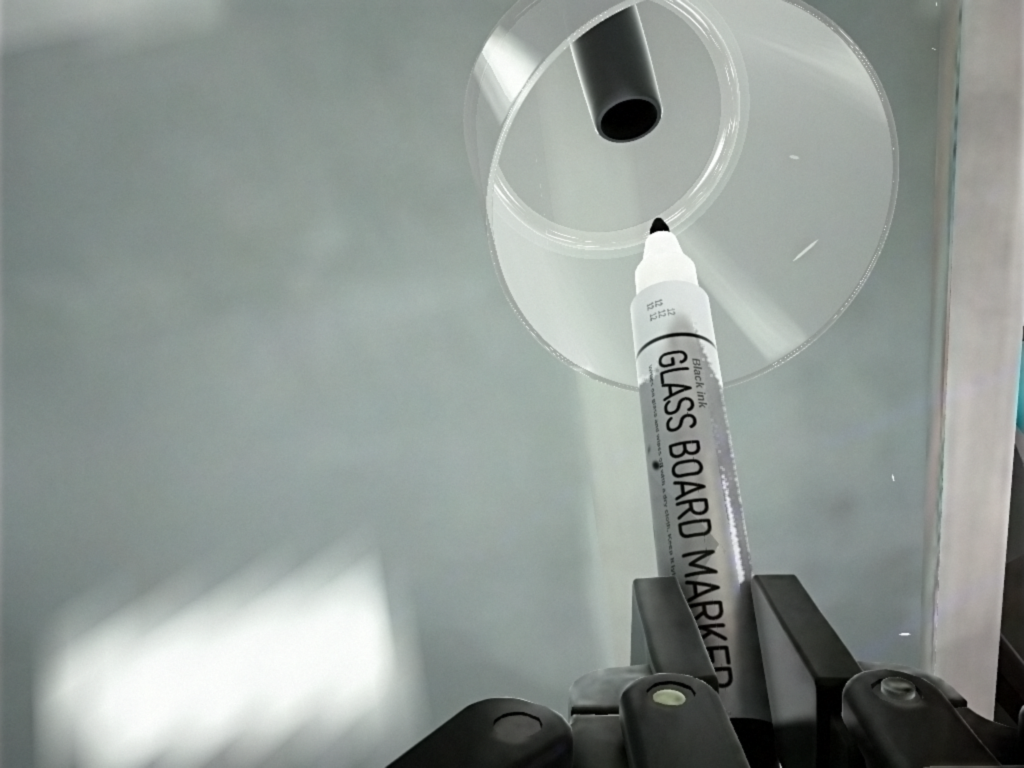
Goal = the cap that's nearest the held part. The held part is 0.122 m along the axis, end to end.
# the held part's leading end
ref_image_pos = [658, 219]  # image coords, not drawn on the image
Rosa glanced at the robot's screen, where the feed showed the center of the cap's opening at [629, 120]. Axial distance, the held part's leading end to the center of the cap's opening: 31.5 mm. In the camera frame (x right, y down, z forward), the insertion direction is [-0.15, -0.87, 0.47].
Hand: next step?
Swing the held part's rear end 6° right and 9° away from the camera, pivoting on its leading end. Move the held part 3 mm away from the camera. Then slide it straight in.
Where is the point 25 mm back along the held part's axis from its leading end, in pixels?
[669, 309]
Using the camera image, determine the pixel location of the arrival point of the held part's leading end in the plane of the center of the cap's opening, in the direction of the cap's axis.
[627, 110]
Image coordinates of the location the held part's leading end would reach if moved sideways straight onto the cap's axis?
[658, 228]
